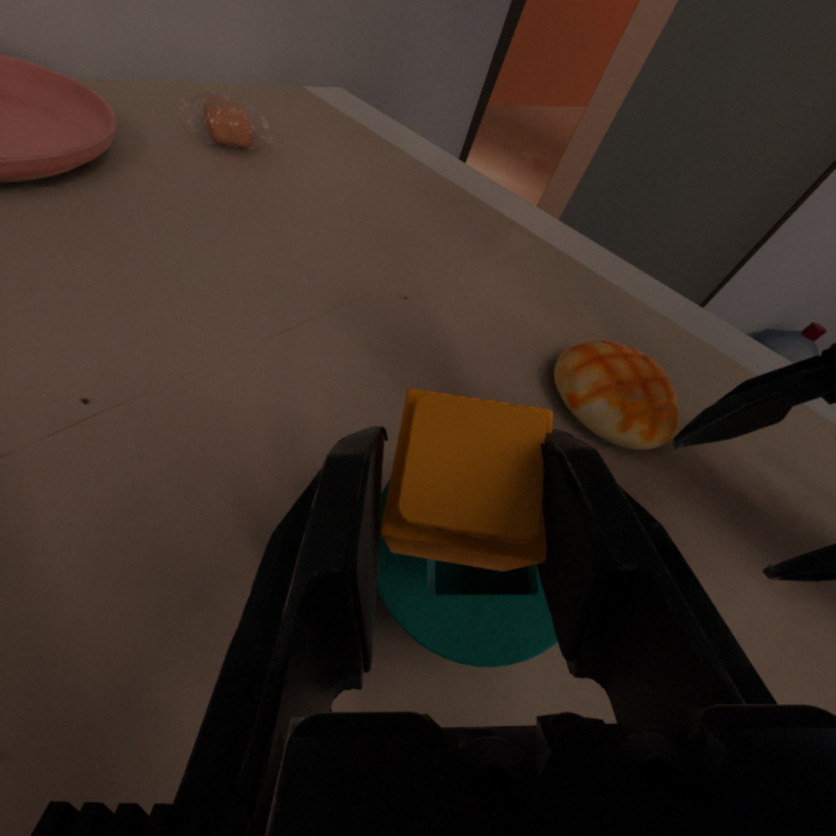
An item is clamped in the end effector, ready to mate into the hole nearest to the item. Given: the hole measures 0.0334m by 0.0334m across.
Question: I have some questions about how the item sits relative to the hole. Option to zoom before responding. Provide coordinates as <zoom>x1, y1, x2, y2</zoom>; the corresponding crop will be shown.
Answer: <zoom>320, 420, 600, 700</zoom>
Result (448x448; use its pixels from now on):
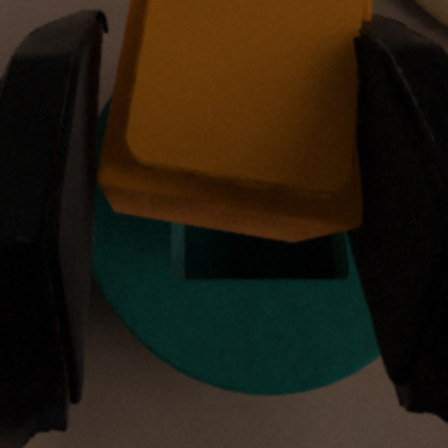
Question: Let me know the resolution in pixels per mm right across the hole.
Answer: 5.1
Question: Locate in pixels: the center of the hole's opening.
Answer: (254, 188)
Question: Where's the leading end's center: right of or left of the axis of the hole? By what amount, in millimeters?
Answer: left, 6 mm
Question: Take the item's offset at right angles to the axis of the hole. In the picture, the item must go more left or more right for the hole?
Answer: More right
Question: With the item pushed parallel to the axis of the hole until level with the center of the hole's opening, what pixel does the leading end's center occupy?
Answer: (221, 153)
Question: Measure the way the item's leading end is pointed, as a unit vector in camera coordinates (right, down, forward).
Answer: [-0.01, 0.38, 0.93]
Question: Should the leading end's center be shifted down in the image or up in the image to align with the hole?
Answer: down
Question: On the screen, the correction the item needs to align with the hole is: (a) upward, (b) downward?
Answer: (b) downward
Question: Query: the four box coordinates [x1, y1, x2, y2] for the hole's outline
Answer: [170, 103, 349, 279]
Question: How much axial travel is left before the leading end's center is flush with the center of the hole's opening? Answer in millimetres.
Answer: Can't tell exactly from nearly end-on: about 7 to 22 mm. A side view would help.
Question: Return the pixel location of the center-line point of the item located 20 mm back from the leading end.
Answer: (227, 109)
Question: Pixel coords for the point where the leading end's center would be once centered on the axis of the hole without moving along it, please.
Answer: (253, 173)
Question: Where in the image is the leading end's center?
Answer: (215, 134)
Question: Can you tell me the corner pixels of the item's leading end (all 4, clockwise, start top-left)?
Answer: (142, 37), (311, 63), (297, 243), (111, 211)
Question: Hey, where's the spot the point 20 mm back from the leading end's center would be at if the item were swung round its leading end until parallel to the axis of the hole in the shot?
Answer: (207, 107)
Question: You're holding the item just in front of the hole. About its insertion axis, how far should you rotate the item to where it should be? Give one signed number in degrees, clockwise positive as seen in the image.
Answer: -9°
